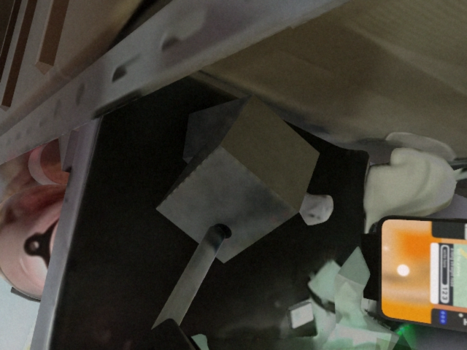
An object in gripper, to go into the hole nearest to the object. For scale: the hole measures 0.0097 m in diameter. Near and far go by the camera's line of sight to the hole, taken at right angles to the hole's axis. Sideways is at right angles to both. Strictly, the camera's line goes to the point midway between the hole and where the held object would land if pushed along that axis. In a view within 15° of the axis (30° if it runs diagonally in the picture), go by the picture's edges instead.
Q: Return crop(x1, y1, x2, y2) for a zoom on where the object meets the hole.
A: crop(170, 190, 270, 290)
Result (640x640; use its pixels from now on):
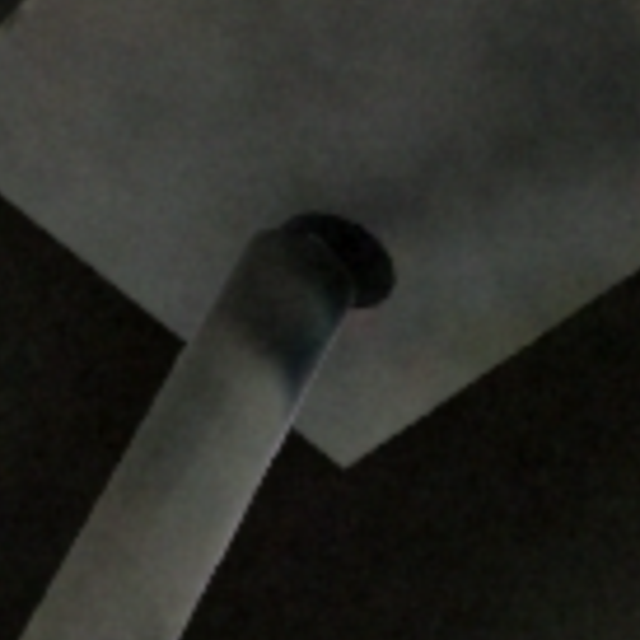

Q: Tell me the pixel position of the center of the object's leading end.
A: [310, 251]

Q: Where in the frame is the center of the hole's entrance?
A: [334, 261]

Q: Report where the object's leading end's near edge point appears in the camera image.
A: [323, 224]

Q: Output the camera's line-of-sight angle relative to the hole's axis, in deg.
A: 49°

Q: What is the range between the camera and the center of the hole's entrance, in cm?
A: 22.0 cm

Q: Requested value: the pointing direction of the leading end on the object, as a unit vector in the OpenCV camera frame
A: [0.38, -0.66, 0.64]

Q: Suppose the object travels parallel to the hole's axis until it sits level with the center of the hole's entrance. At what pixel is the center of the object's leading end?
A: [319, 234]

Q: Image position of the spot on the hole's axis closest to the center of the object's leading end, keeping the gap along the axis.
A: [325, 278]

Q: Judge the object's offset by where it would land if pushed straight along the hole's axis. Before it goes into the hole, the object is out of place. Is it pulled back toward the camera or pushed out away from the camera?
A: Pulled back

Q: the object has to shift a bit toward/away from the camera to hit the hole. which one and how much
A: away, 1.9 mm

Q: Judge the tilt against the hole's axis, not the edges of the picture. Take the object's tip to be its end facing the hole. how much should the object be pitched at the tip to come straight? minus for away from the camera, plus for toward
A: -7°

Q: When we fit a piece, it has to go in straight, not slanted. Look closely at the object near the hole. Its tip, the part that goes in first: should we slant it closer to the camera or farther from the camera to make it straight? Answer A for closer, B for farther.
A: B

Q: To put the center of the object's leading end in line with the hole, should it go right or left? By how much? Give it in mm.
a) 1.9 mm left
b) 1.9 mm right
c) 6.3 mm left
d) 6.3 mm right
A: b

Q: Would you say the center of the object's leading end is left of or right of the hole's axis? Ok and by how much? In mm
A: Left, 1.9 mm

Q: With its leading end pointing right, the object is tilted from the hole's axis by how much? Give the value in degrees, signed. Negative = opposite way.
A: 0
